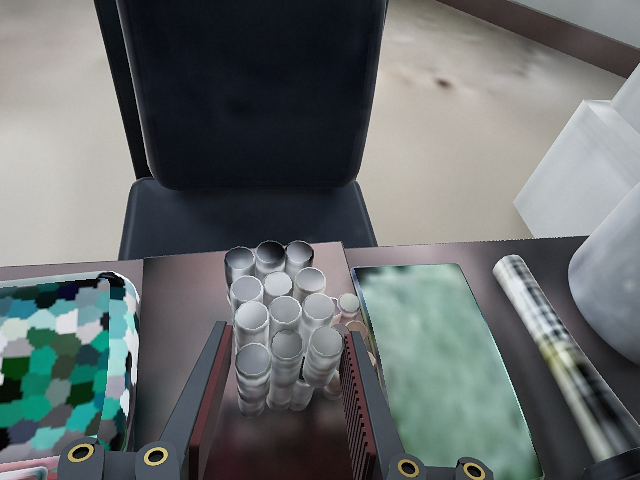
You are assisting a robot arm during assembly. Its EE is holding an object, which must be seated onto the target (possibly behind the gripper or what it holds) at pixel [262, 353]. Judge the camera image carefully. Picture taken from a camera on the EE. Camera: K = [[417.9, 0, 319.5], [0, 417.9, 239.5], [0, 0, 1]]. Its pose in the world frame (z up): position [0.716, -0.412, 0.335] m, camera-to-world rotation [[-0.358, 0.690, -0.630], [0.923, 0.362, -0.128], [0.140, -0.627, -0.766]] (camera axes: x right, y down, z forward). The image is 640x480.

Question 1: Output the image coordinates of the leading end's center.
(278, 334)

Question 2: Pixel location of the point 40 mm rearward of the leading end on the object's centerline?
(281, 298)

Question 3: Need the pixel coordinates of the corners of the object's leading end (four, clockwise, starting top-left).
(226, 287), (309, 276), (337, 388), (239, 407)

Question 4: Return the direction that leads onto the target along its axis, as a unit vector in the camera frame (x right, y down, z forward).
[-0.14, 0.63, 0.77]

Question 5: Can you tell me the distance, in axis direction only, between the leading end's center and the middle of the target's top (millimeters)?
48.2 mm

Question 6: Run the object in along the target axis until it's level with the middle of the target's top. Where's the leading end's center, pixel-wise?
(273, 368)

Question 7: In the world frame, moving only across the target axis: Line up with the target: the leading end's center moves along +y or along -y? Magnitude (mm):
-y, 11.3 mm

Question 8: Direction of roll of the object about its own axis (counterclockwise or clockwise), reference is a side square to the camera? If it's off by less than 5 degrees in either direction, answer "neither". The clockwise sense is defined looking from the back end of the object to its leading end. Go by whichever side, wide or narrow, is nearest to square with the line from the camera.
counterclockwise

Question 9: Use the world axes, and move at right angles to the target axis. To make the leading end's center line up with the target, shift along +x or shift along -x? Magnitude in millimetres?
-x, 6.2 mm

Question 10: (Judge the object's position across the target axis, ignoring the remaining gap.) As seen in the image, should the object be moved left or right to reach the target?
Left

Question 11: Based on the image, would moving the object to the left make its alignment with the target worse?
No

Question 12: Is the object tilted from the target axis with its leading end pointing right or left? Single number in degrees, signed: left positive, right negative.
-1

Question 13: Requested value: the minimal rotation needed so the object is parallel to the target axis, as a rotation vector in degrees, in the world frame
[-1, -1, 0]

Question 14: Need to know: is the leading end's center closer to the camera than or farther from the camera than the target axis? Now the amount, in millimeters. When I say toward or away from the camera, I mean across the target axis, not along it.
closer, 9.6 mm

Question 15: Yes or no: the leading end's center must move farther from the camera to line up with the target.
yes

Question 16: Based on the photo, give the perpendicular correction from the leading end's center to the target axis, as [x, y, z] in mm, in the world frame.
[-6.2, -11.3, 0.0]

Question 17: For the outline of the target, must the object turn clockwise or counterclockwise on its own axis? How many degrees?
clockwise, 1 degree
